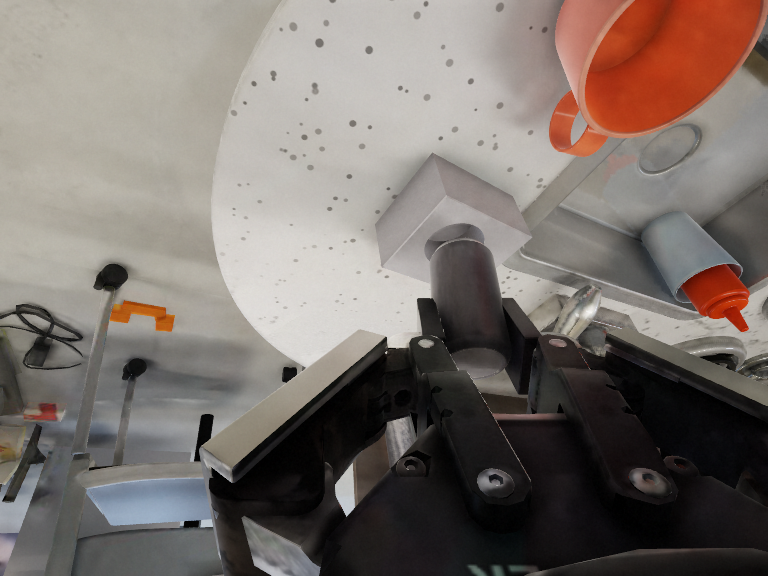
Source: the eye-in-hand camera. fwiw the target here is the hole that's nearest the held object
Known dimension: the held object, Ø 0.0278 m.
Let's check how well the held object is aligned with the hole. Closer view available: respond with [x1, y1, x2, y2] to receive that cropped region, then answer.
[280, 100, 580, 400]
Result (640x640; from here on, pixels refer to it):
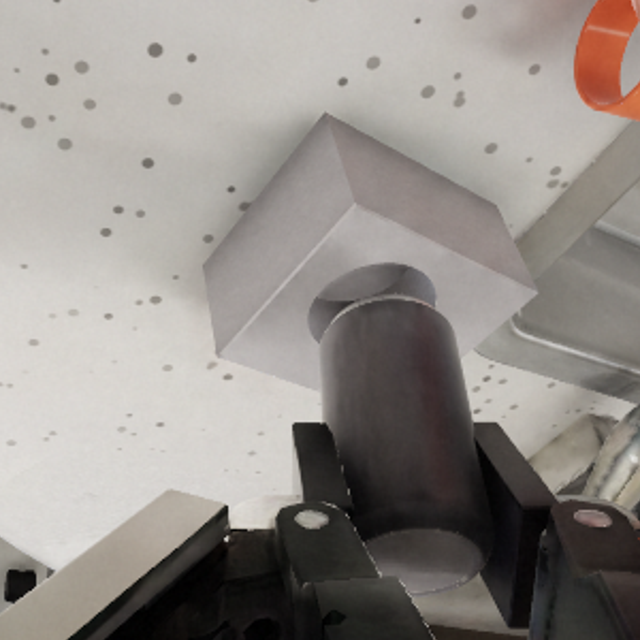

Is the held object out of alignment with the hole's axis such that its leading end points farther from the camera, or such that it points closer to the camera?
farther

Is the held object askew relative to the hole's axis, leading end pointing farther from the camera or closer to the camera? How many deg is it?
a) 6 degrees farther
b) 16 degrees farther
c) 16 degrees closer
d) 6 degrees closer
a

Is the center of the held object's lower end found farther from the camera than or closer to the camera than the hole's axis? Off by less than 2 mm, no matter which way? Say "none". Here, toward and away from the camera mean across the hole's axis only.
closer

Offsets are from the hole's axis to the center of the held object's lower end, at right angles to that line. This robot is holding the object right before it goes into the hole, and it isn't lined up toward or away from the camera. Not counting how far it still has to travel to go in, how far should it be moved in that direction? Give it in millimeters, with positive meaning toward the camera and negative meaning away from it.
-15 mm

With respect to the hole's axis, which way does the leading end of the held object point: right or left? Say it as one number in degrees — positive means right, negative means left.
7

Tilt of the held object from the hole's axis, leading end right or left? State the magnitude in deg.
right, 7 degrees
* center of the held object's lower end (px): (384, 336)
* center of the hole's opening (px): (371, 311)
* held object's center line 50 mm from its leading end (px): (411, 542)
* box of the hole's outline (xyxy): [308, 263, 436, 354]
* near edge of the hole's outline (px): (358, 268)
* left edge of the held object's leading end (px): (326, 349)
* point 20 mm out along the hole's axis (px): (392, 376)
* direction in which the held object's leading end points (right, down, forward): [0.03, -0.75, 0.66]
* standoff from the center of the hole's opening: 21 mm
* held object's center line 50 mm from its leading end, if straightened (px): (452, 549)
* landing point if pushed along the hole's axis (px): (363, 267)
